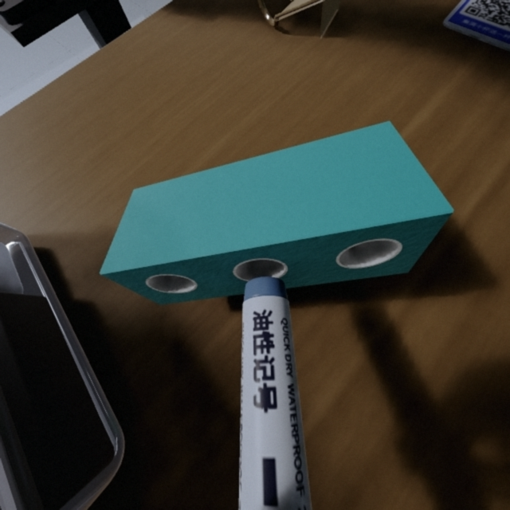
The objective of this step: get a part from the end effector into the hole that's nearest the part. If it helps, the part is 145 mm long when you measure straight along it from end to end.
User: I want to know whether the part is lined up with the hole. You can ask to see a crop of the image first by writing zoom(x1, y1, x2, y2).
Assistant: zoom(110, 200, 420, 510)
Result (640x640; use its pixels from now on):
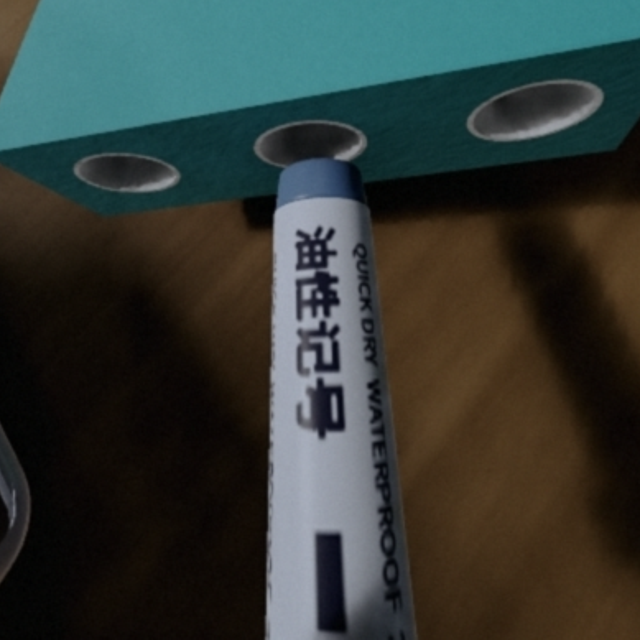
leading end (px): [319, 172]

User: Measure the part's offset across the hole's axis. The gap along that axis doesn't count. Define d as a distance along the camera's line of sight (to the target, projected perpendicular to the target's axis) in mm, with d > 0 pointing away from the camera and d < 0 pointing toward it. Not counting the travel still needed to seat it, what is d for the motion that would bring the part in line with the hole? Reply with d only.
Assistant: -4

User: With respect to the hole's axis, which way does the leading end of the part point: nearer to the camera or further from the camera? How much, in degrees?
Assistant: 1° further
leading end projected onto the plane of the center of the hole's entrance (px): [318, 155]
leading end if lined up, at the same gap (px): [311, 165]

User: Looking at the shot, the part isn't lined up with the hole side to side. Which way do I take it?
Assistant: Left
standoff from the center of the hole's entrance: 4 mm
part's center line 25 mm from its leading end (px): [326, 316]
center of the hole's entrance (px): [310, 147]
